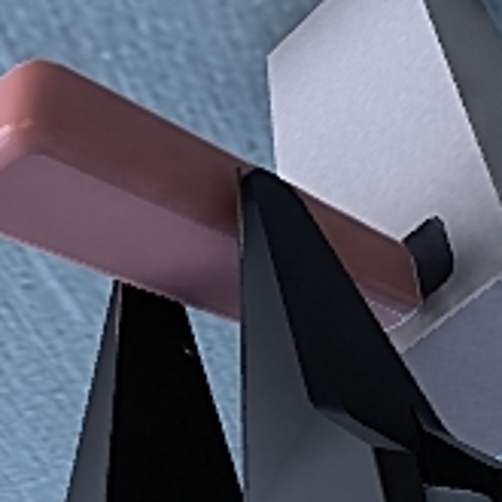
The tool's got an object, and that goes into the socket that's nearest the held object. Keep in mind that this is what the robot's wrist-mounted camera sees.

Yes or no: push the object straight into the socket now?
No. Tilt the object's rear end 4.7° toward the top of the picture and 12.3° to the far side, pivoting on its leading end. Twist it 11.0° counterclockwise, as seen from its rear end. Move the object 3.9 mm toward the top of the picture and 0.6 mm to the far side. Then push it straight in.

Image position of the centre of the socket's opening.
(395, 282)

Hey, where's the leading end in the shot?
(374, 305)

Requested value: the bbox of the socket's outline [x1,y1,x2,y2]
[340, 209, 458, 356]

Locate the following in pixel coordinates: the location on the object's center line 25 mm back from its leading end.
(233, 242)

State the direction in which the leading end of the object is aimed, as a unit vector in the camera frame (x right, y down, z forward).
[0.65, 0.44, 0.62]

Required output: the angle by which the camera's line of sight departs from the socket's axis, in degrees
53.4°

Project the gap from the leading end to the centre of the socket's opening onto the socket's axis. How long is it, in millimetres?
1.4 mm

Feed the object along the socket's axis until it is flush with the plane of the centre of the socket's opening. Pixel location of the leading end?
(382, 310)

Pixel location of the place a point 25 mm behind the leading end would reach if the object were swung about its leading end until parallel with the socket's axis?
(221, 212)

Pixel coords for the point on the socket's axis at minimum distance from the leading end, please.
(387, 277)
